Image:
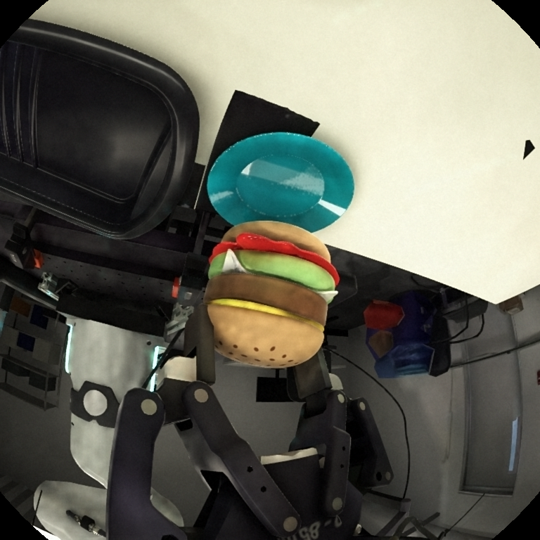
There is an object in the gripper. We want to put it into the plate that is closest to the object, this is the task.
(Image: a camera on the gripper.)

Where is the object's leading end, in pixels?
(277, 246)
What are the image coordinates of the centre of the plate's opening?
(281, 195)
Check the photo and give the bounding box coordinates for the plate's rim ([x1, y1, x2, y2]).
[212, 137, 349, 234]
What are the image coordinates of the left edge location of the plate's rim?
(213, 195)
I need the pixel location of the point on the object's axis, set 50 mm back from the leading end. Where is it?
(260, 329)
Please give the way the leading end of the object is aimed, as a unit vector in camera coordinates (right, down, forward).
[0.19, -0.92, 0.35]
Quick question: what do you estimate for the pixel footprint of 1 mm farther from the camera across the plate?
1.0
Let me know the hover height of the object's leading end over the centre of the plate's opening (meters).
0.0387 m
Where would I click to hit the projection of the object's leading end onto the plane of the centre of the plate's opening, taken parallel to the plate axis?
(278, 199)
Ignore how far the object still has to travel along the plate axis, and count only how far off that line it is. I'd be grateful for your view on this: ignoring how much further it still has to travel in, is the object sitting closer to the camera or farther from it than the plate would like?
farther
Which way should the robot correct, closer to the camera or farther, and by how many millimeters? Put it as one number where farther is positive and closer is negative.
-3.6 mm
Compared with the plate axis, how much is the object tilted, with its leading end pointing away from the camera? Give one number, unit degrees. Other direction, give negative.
-5
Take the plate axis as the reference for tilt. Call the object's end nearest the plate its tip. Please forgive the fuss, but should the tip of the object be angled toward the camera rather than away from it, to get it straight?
No
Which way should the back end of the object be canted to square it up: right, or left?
It should be canted right.
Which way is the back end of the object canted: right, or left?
It's canted left.
